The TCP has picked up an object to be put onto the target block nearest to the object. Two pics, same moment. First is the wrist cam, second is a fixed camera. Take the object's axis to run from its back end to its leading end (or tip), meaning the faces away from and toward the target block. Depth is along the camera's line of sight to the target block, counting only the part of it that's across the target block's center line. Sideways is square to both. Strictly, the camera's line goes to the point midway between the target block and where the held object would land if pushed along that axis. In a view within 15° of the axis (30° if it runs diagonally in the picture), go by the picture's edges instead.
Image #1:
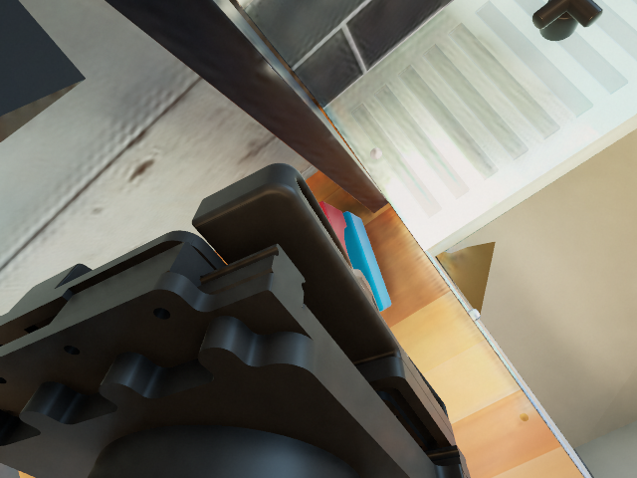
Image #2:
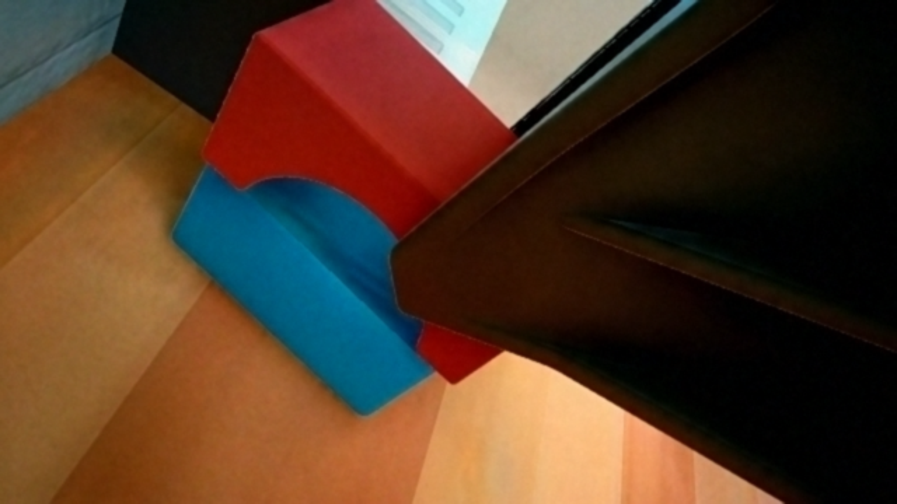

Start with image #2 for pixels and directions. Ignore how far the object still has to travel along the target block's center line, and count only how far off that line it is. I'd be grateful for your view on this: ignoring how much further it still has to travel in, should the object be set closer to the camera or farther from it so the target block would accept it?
farther
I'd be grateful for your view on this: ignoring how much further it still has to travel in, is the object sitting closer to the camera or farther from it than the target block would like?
closer
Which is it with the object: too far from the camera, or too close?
Too close to the camera, 2.8 mm.
